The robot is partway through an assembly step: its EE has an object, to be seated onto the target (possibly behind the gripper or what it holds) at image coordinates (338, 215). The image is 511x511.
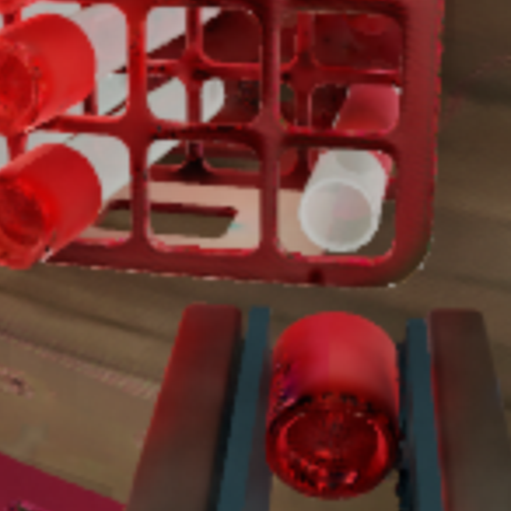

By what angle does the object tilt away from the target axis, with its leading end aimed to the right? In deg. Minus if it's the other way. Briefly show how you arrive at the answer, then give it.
Leading end at (335, 364)
10 mm back along its center line: (332, 415)
If it were straight, that would be at (324, 408)
The difference has a component of 9.7 px to the right
At about 9.55 px/mm, that's 9.7 / 9.55 = 1.0 mm
Its rear end leans asin(1.0 / 10) = 6° that way, so its leading end points to the left
Answer: -6

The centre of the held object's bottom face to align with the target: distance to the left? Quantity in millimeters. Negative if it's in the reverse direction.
4.3

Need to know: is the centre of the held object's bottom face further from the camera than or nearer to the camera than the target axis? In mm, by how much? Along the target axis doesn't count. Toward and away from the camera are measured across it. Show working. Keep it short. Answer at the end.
Leading end at (335, 364), target at (338, 215)
Gap along the axis ≈ 30.9 mm
Pushed straight on, it lands at (358, 261)
Its miss has a component of 39.5 px further from the camera
Scale that way ≈ 6.6 px/mm
Offset = 39.5 / 6.6 = 6.0 mm
Answer: 6.0 mm further
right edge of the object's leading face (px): (397, 376)
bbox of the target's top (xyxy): [297, 176, 379, 253]
